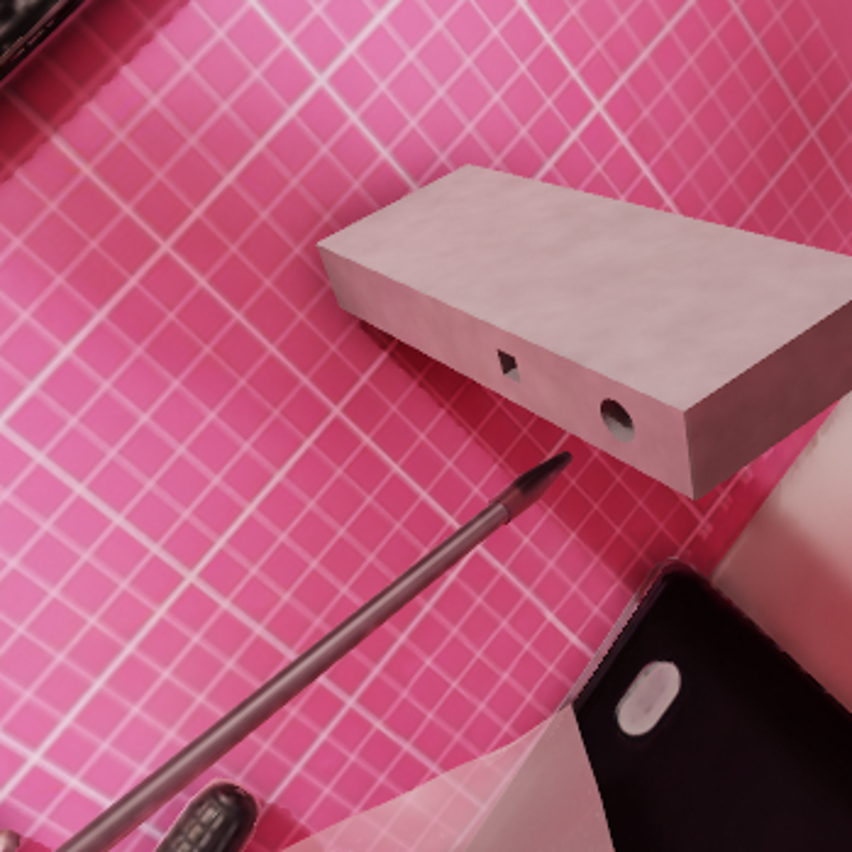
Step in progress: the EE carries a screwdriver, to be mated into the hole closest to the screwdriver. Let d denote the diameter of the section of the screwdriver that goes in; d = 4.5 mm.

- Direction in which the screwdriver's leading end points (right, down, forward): [0.63, -0.51, 0.58]
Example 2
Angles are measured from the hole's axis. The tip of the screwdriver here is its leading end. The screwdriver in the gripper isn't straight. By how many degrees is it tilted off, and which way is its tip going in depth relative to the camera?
20°, tip away from the camera
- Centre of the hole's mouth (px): (617, 421)
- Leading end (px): (567, 456)
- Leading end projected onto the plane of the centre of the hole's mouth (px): (618, 423)
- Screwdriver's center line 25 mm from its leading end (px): (460, 544)
